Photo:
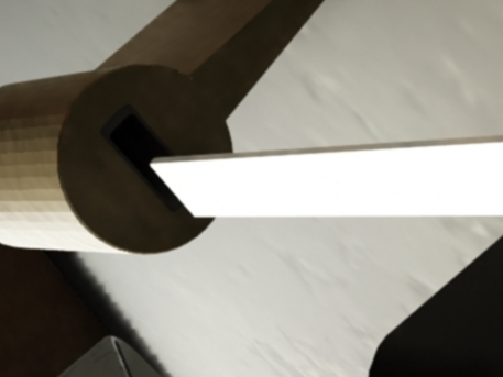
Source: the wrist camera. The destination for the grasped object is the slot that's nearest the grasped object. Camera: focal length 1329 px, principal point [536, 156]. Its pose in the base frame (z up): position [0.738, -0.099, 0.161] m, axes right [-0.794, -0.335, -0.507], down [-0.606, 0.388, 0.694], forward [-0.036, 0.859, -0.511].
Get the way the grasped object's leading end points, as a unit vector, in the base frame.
[0.51, 0.86, 0.02]

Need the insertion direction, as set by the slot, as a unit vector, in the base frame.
[0.51, 0.86, 0.00]

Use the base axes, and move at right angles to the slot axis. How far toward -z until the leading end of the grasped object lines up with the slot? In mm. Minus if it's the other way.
8.4

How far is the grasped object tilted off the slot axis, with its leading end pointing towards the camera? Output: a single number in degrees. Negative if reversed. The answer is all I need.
1

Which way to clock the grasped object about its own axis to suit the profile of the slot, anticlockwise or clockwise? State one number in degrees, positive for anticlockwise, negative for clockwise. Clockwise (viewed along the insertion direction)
1

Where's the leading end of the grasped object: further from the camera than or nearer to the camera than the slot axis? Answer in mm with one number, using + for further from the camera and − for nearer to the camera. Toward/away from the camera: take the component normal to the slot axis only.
-6.0

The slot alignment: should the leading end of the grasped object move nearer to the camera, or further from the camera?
Further

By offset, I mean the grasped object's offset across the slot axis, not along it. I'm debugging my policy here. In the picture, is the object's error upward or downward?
Downward
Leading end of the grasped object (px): [175, 187]
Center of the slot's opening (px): [150, 158]
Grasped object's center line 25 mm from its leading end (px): [247, 185]
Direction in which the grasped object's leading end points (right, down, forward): [-0.70, 0.03, 0.71]
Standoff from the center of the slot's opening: 21.0 mm
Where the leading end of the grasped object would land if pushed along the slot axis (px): [124, 188]
